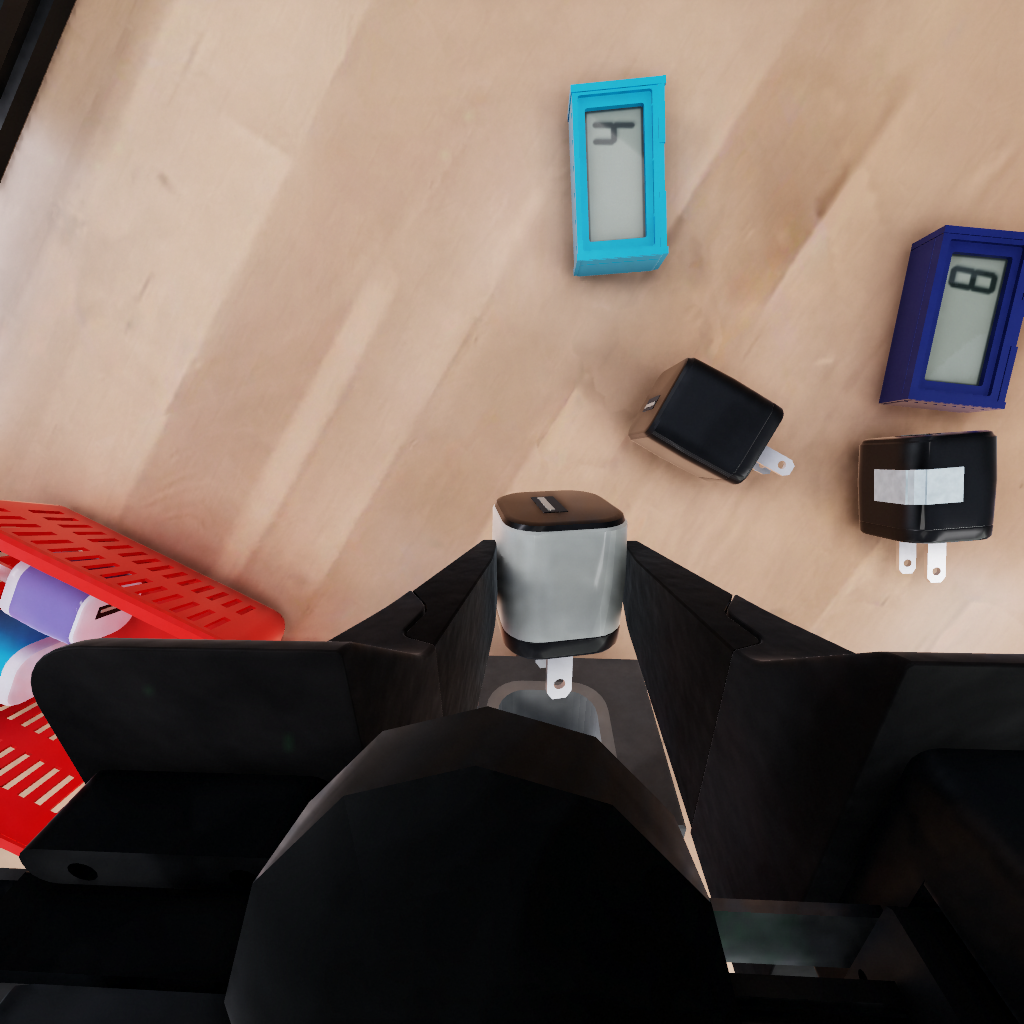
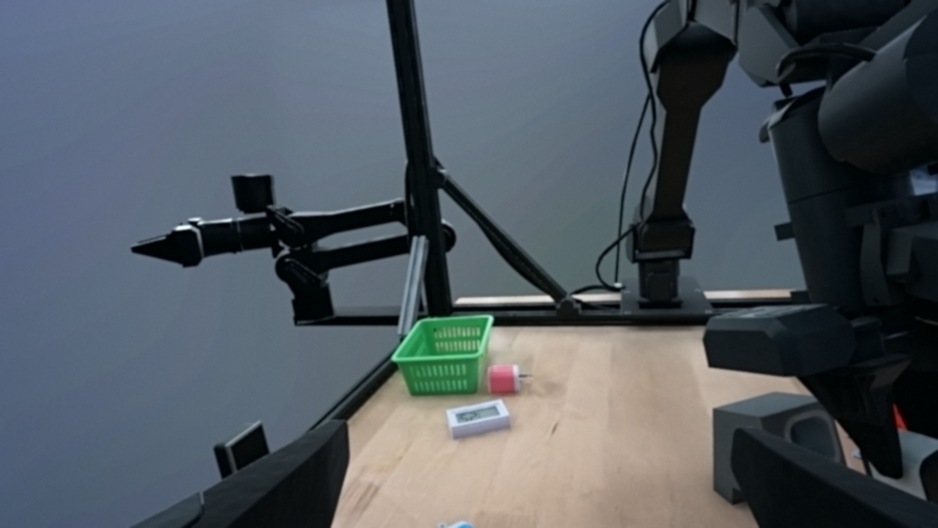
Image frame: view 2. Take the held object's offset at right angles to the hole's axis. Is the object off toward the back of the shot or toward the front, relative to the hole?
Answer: Toward the front
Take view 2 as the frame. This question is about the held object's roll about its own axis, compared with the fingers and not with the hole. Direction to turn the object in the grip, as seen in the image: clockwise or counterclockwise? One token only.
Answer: clockwise
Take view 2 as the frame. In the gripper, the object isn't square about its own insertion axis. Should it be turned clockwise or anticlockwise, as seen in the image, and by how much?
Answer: clockwise, 13°
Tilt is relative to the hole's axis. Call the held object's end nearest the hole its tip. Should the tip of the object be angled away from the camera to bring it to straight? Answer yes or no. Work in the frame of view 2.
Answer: yes
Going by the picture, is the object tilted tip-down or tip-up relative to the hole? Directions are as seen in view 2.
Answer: tip-up
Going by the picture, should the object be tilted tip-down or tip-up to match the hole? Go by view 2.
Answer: tip-down
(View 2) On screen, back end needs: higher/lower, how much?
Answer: Higher, 9°
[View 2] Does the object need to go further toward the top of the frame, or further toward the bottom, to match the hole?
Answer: Further toward the bottom
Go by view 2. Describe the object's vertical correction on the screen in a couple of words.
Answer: Move it down
